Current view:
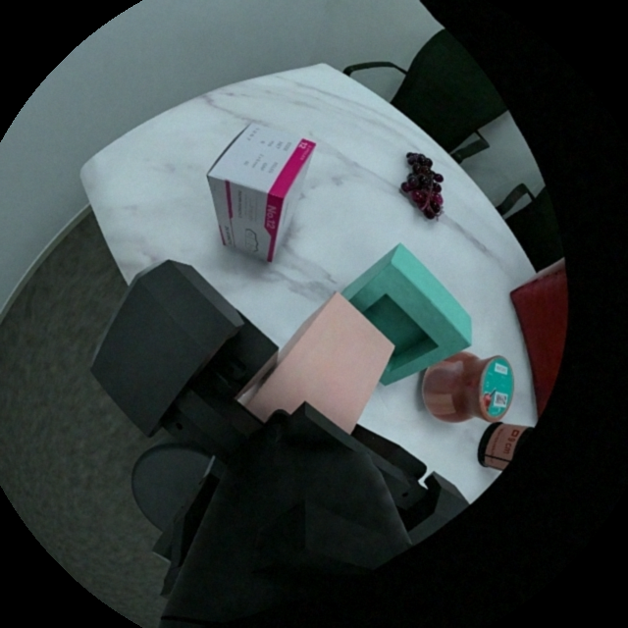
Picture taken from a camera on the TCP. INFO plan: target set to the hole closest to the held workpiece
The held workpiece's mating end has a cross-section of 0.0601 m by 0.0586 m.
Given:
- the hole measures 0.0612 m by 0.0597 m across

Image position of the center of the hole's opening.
(388,338)

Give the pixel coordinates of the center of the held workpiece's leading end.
(346,332)

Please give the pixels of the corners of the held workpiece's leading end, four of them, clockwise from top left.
(303,321), (337,290), (396,346), (352,364)

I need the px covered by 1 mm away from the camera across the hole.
0.9

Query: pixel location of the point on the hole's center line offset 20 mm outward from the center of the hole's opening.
(381,355)

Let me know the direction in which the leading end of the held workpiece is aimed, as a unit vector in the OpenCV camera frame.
[0.52, -0.64, 0.57]

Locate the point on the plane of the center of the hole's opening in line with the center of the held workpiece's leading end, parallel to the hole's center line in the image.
(351,324)

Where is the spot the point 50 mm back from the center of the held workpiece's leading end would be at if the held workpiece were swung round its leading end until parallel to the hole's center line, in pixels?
(318,379)

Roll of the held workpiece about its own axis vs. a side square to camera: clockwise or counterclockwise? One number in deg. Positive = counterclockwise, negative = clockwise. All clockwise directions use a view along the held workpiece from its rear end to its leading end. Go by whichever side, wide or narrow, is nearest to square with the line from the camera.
-16

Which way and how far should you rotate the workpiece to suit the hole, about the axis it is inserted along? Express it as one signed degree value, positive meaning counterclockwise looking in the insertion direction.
+2°

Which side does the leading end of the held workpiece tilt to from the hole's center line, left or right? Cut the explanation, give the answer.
Right

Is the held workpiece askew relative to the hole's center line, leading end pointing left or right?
Right

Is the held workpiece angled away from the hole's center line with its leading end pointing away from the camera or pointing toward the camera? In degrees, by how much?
Toward, 6°

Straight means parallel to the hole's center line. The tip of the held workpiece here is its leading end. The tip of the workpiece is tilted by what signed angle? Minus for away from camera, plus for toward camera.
+6°

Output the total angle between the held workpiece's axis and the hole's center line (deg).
7°
